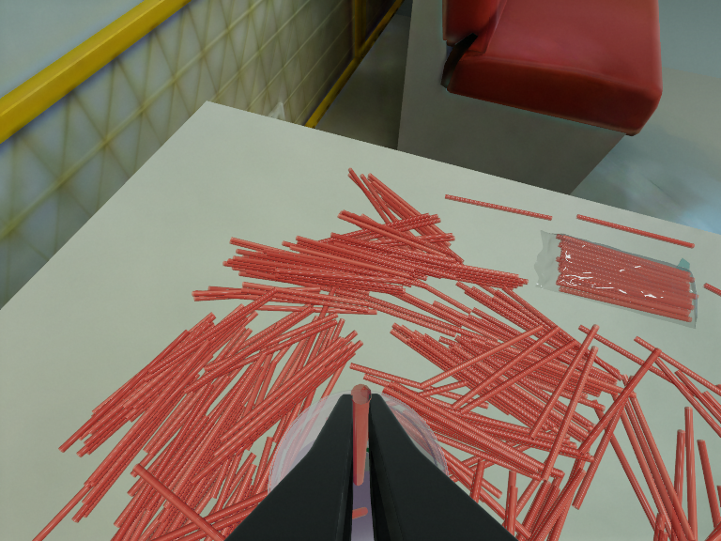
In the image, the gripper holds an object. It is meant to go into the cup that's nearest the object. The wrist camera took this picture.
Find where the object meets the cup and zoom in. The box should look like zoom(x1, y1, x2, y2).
zoom(200, 221, 520, 541)
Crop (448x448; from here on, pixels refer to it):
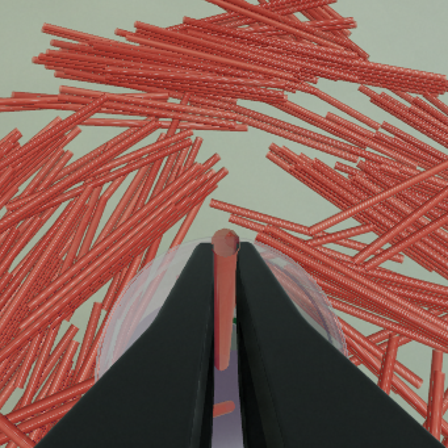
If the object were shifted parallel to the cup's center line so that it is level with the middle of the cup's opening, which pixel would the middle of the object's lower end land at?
(221, 362)
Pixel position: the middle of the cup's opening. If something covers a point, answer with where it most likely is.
(222, 362)
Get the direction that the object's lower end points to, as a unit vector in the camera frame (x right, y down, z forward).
[-0.01, 0.60, 0.80]
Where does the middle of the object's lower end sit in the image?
(221, 362)
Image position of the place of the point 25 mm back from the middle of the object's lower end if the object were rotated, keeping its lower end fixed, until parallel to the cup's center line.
(222, 353)
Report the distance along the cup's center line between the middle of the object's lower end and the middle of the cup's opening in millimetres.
Hard to tell from nearly end-on: about 0 to 9 mm. A side view would settle it.
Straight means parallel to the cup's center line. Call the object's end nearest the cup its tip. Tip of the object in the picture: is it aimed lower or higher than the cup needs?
lower
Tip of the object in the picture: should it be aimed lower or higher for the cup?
higher
